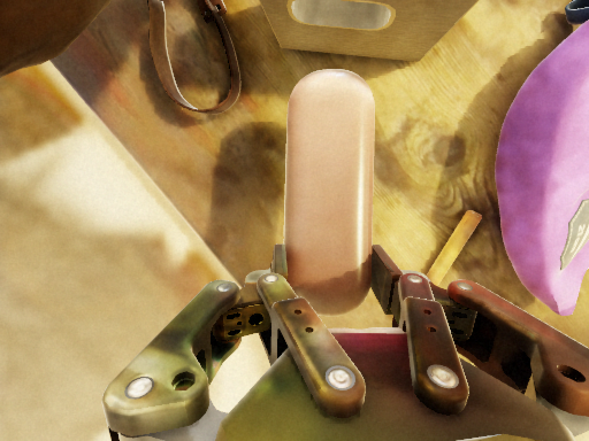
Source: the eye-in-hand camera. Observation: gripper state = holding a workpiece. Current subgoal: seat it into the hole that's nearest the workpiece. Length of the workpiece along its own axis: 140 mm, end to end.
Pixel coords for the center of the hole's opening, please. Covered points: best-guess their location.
[340, 14]
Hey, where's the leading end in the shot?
[331, 75]
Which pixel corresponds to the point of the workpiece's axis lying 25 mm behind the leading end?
[330, 117]
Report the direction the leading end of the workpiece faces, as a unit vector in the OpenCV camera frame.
[0.03, -1.00, 0.03]
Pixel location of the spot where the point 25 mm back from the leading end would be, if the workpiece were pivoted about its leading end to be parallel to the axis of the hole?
[325, 119]
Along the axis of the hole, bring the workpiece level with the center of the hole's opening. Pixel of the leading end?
[339, 16]
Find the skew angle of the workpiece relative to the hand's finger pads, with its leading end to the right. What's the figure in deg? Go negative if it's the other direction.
1.2
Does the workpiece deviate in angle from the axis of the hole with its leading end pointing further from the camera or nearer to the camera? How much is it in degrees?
14.8° further
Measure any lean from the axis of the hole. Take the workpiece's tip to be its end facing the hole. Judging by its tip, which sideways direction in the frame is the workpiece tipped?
Left
